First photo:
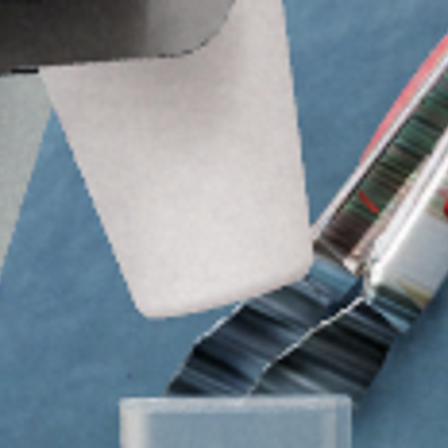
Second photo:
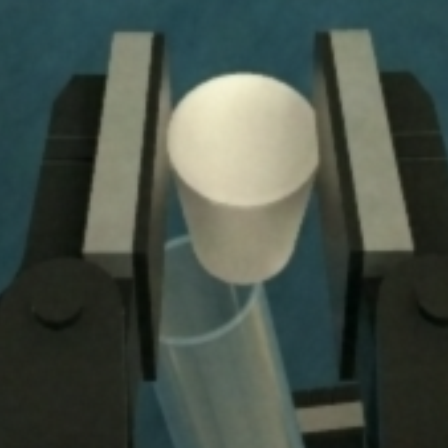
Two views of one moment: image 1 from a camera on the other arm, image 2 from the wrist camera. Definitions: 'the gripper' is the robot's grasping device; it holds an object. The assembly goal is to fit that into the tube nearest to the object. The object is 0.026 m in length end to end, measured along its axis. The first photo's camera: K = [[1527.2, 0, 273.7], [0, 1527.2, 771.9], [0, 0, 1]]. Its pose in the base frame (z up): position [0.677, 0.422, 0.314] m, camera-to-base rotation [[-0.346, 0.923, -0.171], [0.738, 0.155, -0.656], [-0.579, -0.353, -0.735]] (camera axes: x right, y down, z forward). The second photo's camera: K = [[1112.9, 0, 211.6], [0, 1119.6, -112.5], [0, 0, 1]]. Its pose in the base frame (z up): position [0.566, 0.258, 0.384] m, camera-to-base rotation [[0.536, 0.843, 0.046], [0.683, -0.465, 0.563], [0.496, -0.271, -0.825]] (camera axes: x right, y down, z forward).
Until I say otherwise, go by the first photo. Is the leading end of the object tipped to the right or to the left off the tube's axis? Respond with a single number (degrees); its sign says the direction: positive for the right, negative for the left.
14

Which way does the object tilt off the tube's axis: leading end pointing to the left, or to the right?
right

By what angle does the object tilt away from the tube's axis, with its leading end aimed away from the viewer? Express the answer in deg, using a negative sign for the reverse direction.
11

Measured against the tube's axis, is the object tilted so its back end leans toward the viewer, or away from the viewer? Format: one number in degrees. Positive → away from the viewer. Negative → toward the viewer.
-11

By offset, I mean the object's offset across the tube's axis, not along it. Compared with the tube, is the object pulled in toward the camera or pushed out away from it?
Pulled in

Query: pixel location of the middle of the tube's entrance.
(235, 397)

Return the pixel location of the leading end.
(227, 292)

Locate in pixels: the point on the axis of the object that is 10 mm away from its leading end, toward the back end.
(195, 168)

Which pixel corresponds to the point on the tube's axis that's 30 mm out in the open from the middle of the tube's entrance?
(230, 37)

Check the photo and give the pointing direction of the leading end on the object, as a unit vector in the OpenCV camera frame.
[0.25, 0.88, 0.41]

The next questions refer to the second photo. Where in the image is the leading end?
(243, 238)

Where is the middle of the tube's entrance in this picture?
(192, 283)

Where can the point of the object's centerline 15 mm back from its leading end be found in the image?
(243, 182)

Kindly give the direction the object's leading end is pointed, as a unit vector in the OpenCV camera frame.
[0.01, 0.73, 0.68]

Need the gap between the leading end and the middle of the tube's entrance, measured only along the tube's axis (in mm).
8

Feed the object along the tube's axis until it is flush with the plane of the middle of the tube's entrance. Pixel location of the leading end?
(253, 278)

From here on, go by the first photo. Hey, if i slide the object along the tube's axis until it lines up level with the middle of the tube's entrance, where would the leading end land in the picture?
(229, 397)
